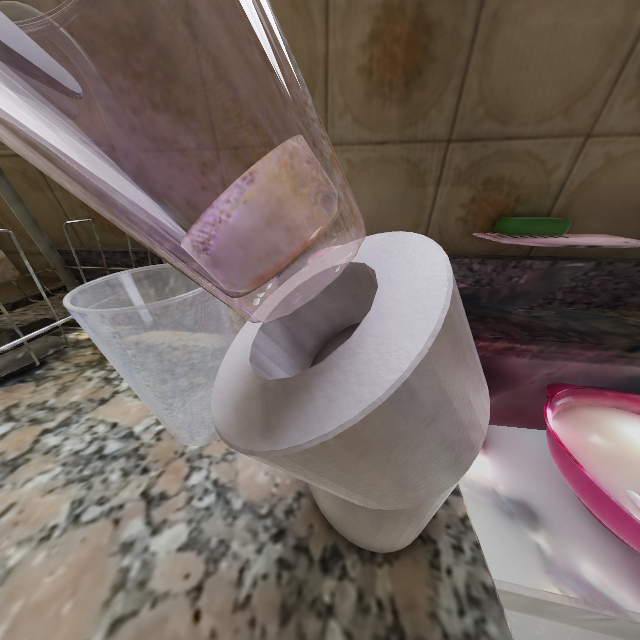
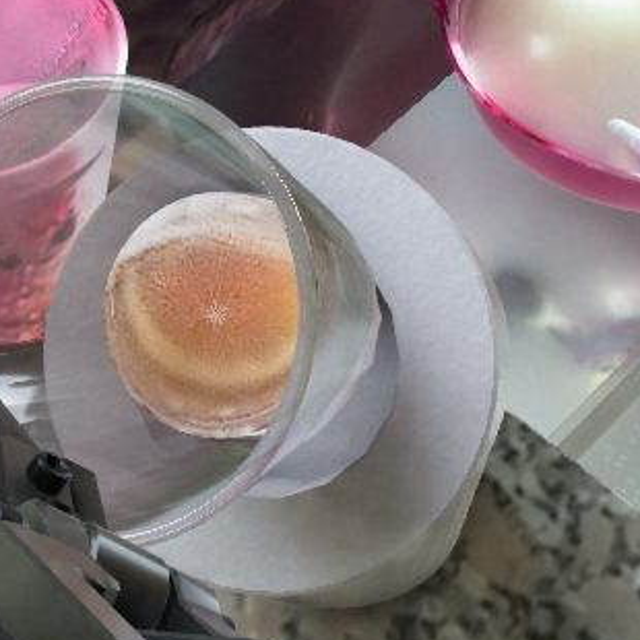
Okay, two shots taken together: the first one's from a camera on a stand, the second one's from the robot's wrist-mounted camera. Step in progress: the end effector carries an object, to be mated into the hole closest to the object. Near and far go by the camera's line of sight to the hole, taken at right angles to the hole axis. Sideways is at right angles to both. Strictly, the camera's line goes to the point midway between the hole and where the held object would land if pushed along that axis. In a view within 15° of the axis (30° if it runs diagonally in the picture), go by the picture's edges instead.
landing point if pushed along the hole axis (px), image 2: (272, 317)
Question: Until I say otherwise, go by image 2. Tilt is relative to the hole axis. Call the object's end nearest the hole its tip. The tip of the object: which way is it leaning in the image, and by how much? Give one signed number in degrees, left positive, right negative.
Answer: -2°
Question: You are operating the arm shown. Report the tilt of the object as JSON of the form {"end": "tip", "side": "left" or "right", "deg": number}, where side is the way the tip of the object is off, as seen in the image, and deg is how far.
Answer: {"end": "tip", "side": "right", "deg": 2}
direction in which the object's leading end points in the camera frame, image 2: [0.34, 0.11, 0.93]
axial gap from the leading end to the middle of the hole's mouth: 12.7 mm
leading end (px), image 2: (259, 315)
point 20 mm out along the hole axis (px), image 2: (236, 356)
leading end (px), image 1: (305, 273)
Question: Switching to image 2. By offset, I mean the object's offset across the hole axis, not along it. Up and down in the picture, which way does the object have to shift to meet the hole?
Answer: Down
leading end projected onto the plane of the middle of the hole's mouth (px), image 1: (324, 298)
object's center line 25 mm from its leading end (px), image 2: (223, 314)
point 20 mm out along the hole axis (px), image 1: (272, 272)
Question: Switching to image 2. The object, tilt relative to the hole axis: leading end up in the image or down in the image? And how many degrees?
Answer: 1 degree up
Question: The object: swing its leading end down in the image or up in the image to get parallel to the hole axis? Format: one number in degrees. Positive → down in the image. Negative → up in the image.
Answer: 1
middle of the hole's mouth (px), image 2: (258, 355)
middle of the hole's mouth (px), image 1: (306, 311)
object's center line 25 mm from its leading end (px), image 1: (253, 209)
